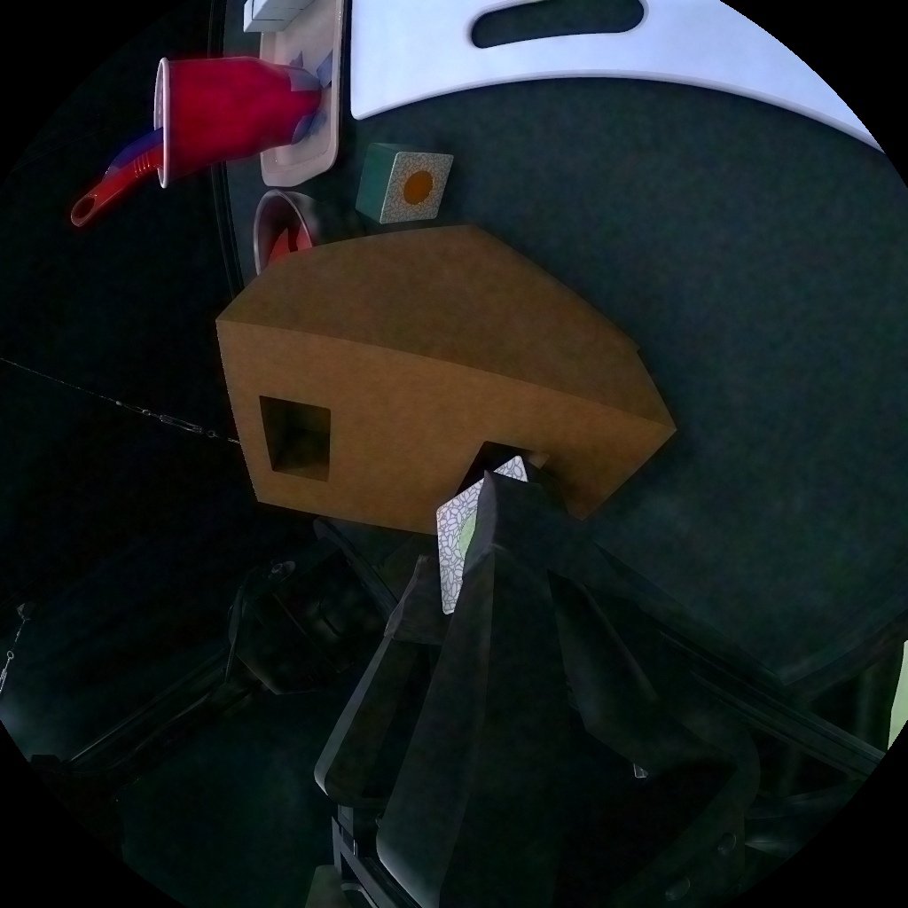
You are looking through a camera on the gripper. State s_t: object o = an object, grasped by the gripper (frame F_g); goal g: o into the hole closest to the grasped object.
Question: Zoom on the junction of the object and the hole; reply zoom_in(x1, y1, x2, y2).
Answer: zoom_in(400, 390, 600, 590)
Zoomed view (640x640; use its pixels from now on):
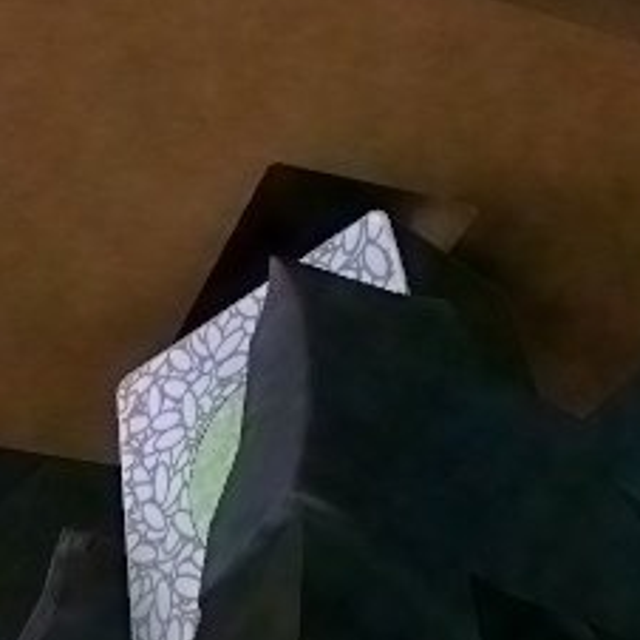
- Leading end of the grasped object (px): [307, 335]
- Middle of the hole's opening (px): [307, 295]
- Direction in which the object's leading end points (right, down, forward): [-0.08, -0.75, 0.66]
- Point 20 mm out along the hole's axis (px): [316, 466]
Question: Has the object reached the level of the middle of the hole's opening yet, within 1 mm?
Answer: No
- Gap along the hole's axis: 0.50 cm
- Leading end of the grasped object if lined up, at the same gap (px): [310, 335]
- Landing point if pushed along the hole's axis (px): [305, 294]
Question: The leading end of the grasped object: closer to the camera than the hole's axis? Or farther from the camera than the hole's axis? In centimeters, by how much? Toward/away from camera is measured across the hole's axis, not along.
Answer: Closer, 0.01 cm
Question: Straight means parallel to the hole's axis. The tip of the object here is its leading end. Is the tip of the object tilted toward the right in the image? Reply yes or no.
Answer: no
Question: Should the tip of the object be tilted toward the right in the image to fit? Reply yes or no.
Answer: yes
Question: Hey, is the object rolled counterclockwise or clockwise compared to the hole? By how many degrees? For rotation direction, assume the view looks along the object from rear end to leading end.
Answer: Clockwise, 28°
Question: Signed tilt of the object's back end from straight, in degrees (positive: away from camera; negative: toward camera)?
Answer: -2°
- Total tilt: 6°
